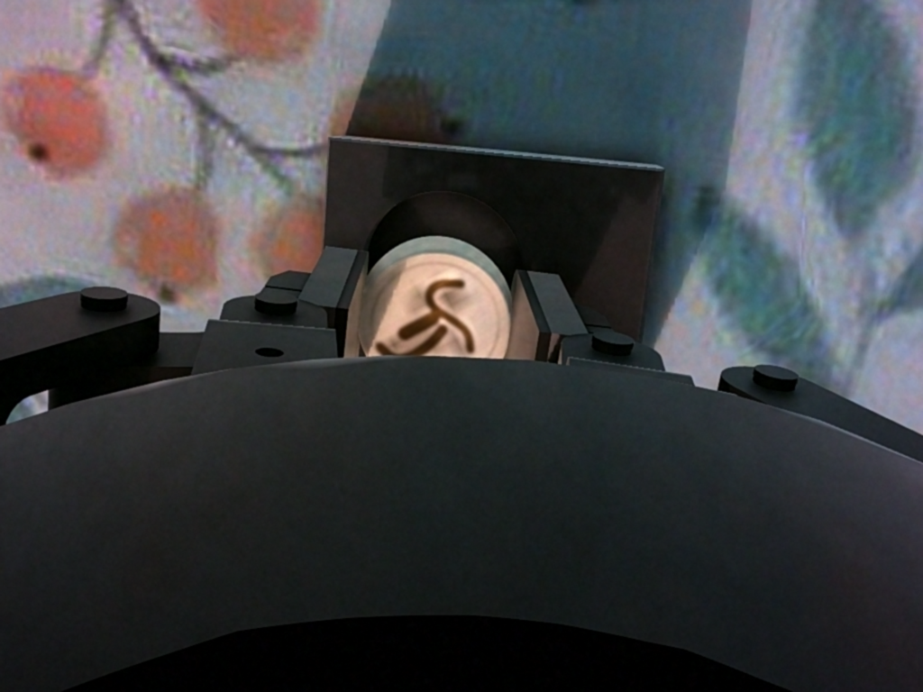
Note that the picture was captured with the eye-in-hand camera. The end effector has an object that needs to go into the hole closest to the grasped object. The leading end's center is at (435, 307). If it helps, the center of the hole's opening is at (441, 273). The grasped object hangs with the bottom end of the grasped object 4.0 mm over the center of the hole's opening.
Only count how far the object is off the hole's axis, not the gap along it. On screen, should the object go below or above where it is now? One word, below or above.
above

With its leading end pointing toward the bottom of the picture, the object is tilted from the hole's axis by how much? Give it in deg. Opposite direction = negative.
-5

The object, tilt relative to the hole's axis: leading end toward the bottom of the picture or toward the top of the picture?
up

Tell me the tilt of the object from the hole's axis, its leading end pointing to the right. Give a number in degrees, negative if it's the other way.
-6
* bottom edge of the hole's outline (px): (442, 354)
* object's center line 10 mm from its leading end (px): (435, 324)
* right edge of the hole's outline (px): (524, 274)
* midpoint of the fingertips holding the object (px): (433, 333)
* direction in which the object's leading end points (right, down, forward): [-0.02, -0.30, 0.95]
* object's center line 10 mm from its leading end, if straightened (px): (428, 319)
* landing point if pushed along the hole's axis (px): (437, 303)
